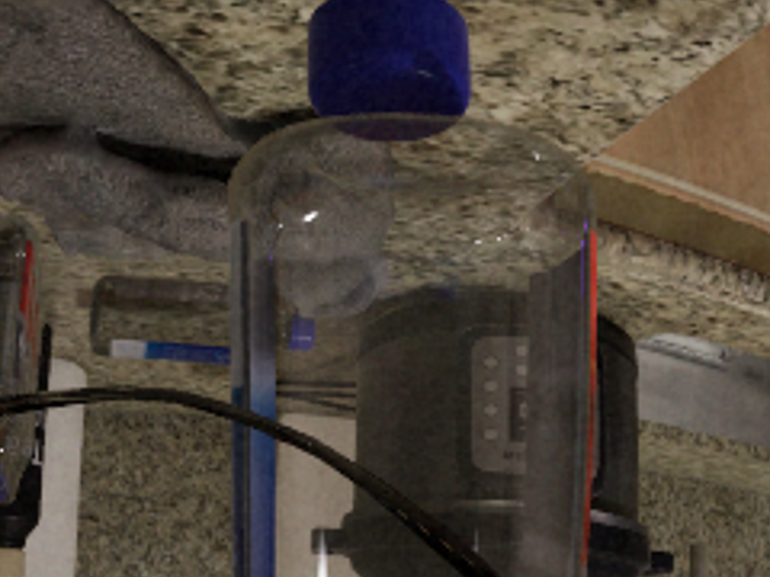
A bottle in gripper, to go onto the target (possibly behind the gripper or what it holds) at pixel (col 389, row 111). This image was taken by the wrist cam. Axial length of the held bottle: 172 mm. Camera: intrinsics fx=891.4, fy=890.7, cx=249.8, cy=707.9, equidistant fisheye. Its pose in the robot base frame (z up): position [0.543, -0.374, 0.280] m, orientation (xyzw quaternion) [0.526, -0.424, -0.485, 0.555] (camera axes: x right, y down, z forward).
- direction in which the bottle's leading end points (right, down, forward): [-0.01, -0.95, -0.32]
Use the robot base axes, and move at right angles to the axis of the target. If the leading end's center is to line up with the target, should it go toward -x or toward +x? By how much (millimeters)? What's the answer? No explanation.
4.2 mm -x
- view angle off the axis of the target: 56°
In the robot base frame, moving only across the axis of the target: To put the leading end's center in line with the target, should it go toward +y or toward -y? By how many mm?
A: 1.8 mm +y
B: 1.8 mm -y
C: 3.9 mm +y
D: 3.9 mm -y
A
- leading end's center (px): (407, 152)
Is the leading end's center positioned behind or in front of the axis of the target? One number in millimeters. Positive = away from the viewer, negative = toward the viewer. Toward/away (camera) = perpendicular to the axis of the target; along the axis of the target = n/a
-3.4
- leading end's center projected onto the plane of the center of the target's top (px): (406, 102)
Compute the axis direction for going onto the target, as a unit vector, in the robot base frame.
[0.00, 0.00, -1.00]
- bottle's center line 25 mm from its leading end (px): (409, 283)
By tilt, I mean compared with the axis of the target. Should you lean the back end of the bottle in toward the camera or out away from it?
toward
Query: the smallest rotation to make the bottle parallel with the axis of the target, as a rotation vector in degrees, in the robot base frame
[-5, 13, 0]
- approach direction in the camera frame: [0.04, -1.00, -0.09]
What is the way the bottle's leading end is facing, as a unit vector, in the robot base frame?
[0.22, 0.08, -0.97]
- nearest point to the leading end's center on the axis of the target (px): (390, 161)
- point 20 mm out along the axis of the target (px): (390, 199)
